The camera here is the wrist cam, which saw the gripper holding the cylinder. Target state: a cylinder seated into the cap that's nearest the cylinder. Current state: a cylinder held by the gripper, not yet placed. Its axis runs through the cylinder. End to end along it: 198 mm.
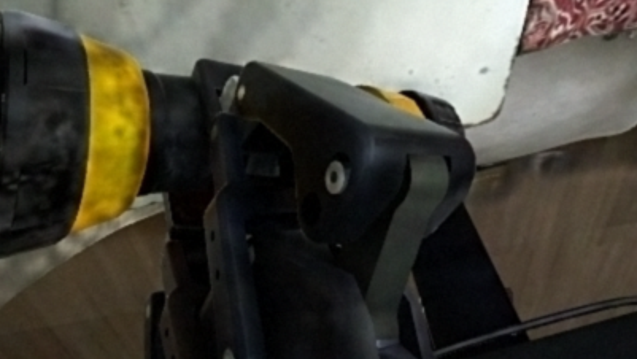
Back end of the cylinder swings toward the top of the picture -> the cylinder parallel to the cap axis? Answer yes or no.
Yes

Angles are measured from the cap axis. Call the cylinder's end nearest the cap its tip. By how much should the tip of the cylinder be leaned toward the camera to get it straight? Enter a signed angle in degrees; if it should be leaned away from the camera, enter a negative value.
12°

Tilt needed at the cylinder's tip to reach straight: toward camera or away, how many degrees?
Toward, 12°

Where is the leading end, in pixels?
(392, 135)

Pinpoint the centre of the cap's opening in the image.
(401, 136)

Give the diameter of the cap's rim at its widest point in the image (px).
86 px

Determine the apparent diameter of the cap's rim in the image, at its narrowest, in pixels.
55 px

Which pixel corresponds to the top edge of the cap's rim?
(406, 93)

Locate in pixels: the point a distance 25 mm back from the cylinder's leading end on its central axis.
(359, 135)

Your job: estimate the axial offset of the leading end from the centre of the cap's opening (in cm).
0.8 cm

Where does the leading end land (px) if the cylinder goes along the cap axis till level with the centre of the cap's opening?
(404, 137)
